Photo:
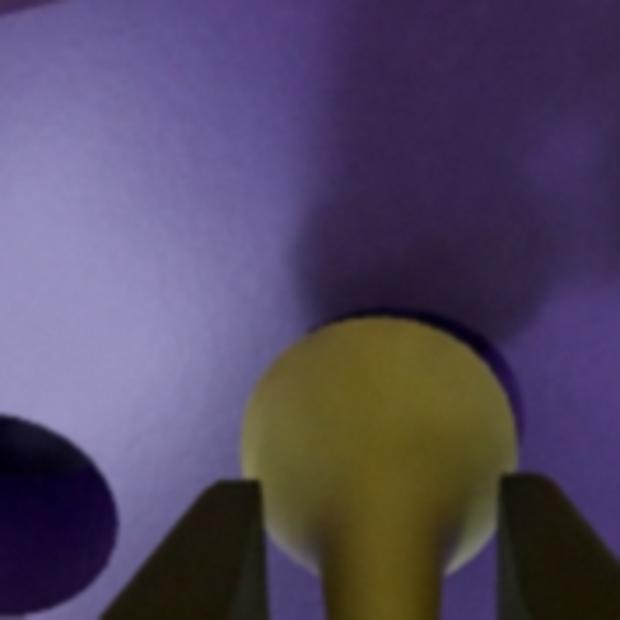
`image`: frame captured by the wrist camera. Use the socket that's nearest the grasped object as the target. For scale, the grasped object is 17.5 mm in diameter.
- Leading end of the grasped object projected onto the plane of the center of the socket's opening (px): (378, 351)
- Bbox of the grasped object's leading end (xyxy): [243, 315, 514, 541]
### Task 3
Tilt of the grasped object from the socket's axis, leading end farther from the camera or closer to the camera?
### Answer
Farther
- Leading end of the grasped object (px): (378, 431)
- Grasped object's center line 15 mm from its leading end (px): (378, 587)
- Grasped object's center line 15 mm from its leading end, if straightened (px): (379, 597)
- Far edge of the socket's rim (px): (393, 524)
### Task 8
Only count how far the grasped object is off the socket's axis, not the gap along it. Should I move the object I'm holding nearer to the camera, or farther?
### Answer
I should move it farther.
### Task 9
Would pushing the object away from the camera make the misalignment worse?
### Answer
No
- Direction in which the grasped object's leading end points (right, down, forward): [-0.02, -0.38, 0.93]
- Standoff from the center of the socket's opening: 9 mm
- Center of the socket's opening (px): (392, 418)
